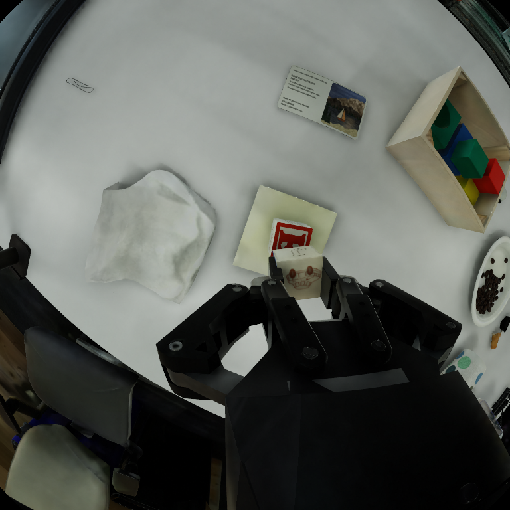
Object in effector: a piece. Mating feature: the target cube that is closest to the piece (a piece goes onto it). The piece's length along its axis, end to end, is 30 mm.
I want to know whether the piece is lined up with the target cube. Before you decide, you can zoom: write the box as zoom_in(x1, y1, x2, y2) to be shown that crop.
zoom_in(230, 190, 350, 310)
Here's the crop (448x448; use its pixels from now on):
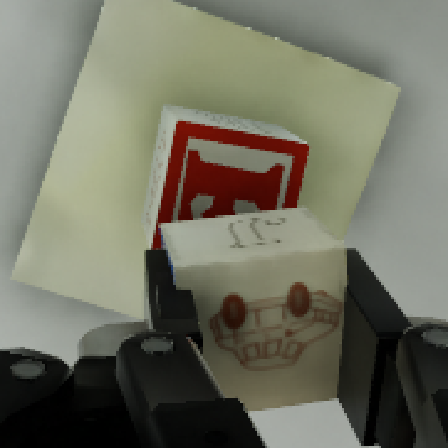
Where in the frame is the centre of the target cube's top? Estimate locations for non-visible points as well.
[231, 199]
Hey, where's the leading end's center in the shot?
[238, 282]
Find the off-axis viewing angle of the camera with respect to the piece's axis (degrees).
20 deg
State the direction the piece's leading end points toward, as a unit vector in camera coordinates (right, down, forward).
[-0.01, -0.25, 0.97]
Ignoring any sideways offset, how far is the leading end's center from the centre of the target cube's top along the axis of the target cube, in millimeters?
Unclear when looking along the axis: probably 0 to 10 mm. A side view would settle it.
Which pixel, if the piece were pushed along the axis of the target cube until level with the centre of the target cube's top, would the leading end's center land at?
[232, 273]
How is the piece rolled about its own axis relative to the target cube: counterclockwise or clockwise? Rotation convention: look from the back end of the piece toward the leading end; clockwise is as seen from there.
Counterclockwise
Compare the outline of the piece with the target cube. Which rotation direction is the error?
Counterclockwise
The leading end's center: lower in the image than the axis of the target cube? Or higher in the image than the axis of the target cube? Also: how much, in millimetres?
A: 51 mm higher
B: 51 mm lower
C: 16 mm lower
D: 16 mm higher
C
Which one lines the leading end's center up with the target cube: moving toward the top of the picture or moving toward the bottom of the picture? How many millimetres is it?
Up, 16 mm
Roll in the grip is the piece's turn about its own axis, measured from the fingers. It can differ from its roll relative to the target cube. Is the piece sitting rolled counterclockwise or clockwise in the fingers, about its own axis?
Counterclockwise
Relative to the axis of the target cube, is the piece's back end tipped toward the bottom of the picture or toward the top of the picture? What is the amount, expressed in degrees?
Down, 1 deg
